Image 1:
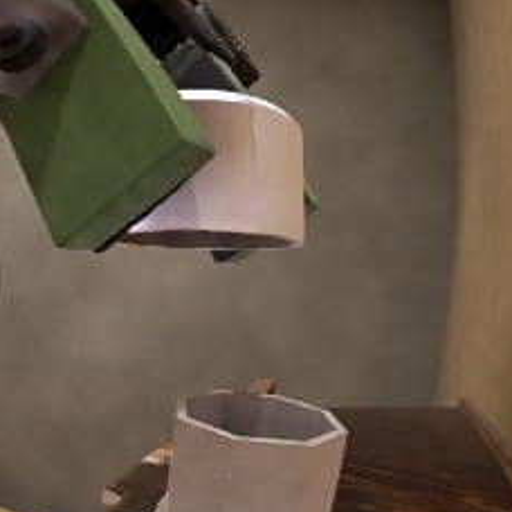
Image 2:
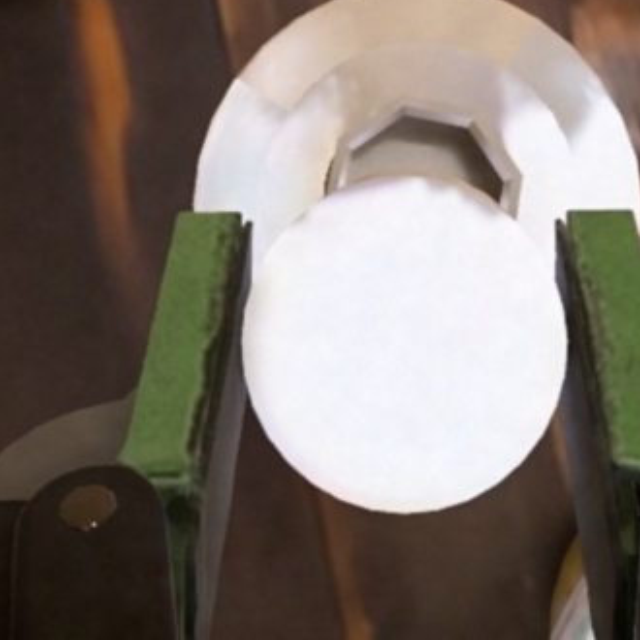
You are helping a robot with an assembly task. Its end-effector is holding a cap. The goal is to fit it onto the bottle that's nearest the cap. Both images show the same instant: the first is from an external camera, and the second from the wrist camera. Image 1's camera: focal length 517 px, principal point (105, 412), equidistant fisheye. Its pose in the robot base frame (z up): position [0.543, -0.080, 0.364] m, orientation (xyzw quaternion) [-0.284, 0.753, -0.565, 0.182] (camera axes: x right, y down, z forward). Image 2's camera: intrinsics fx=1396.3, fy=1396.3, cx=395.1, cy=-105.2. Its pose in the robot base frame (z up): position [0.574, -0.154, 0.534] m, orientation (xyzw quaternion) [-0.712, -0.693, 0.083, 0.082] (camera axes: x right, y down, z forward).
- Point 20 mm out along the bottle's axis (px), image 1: (273, 281)
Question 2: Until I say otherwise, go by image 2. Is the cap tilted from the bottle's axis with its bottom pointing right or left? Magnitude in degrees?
1° right
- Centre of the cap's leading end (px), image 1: (201, 241)
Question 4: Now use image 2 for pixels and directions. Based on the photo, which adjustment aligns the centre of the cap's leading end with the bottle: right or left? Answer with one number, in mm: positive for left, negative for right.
-2.2
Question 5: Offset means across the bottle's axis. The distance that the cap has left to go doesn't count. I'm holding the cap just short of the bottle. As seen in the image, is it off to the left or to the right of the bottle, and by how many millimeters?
To the left, 2.2 mm
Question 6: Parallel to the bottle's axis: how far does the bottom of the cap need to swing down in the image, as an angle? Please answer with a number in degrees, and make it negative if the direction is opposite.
4
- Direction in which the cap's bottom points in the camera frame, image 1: [0.00, 0.97, 0.23]
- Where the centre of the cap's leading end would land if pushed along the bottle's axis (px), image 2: (406, 304)
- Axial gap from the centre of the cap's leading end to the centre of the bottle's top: 25.2 mm
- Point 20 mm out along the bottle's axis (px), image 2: (424, 192)
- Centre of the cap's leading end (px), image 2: (406, 315)
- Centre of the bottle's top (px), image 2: (422, 196)
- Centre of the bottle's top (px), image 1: (259, 413)
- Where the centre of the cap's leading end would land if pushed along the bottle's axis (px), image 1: (190, 392)
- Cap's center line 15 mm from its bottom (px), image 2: (404, 335)
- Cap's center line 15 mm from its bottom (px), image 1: (201, 152)
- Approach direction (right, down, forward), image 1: [-0.05, 0.95, 0.30]
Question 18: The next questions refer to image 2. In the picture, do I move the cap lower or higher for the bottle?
Move it higher in the picture.
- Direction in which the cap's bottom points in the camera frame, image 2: [0.03, 0.16, 0.99]
